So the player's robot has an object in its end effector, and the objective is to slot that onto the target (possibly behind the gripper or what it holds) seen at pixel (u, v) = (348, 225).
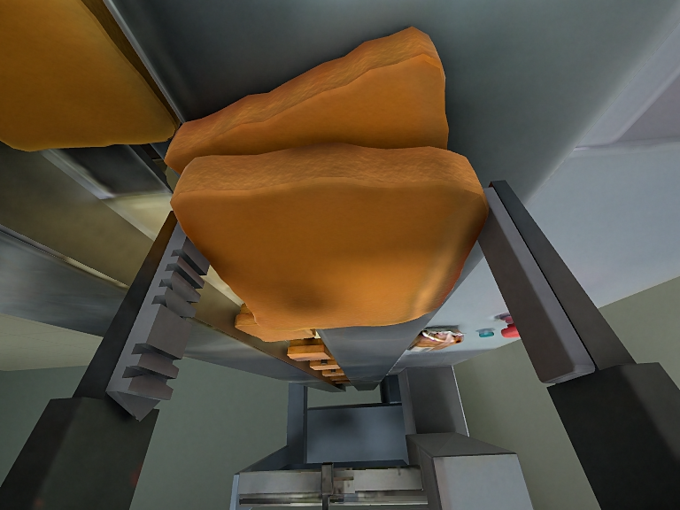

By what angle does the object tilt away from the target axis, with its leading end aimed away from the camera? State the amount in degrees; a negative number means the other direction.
+4
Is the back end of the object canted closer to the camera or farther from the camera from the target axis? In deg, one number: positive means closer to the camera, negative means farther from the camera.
+4
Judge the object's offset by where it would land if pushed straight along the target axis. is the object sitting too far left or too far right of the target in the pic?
too far left
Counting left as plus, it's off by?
3 mm
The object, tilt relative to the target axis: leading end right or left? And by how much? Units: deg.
0 degrees
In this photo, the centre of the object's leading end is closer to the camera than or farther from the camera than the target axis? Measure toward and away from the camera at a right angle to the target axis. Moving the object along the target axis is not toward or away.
farther
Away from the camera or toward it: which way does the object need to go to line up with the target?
toward
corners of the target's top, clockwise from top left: [155, 160], [457, 36], [453, 260], [312, 286]
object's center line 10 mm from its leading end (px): [343, 277]
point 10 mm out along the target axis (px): [350, 249]
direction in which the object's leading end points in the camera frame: [-0.05, -0.84, 0.54]
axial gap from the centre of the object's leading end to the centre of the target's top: 6 mm
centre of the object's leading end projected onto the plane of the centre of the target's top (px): [341, 240]
